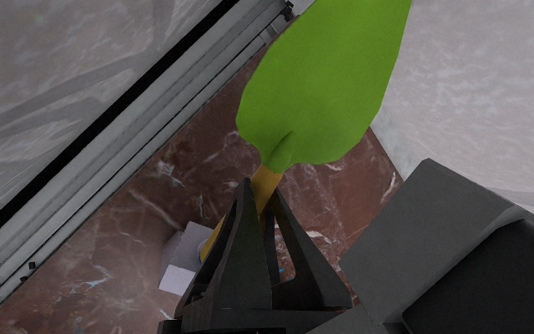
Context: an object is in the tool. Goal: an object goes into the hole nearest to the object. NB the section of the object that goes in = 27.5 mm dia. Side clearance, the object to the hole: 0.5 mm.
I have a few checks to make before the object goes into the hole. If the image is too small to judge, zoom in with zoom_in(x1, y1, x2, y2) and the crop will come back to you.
zoom_in(140, 130, 310, 300)
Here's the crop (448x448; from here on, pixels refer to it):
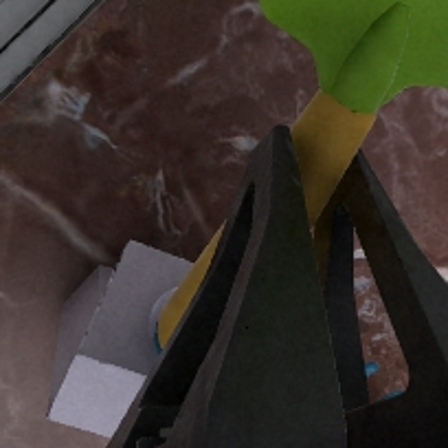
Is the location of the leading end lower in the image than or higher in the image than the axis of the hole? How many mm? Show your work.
Leading end at (194, 340), hole at (192, 324)
Gap along the axis ≈ 7.2 mm
Pushed straight in, it lands at (187, 350)
Its miss has a component of 26.0 px down in the image
Scale that way ≈ 2.96 px/mm
Offset = 26.0 / 2.96 = 8.8 mm
Final answer: Lower, 8.8 mm
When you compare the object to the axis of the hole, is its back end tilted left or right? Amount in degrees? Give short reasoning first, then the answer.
Leading end at (194, 340)
50 mm back along its center line: (258, 242)
If it were straight, that would be at (253, 256)
The difference has a component of 3.0 px right
At about 3.56 px/mm, that's 3.0 / 3.56 = 0.8 mm
Its back end leans asin(0.8 / 50) = 1° that way, so its leading end points left
Final answer: Right, 1 degree
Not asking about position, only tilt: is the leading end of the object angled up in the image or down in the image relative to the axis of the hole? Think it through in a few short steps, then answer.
Leading end at (194, 340)
50 mm back along its center line: (258, 242)
If it were straight, that would be at (253, 256)
The difference has a component of 15.6 px up in the image
At about 3.12 px/mm, that's 15.6 / 3.12 = 5.0 mm
Its back end leans asin(5.0 / 50) = 6° that way, so its leading end points down in the image
Final answer: Down
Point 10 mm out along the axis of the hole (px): (202, 310)
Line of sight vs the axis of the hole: 31 degrees
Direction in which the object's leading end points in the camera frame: [-0.46, 0.74, 0.49]
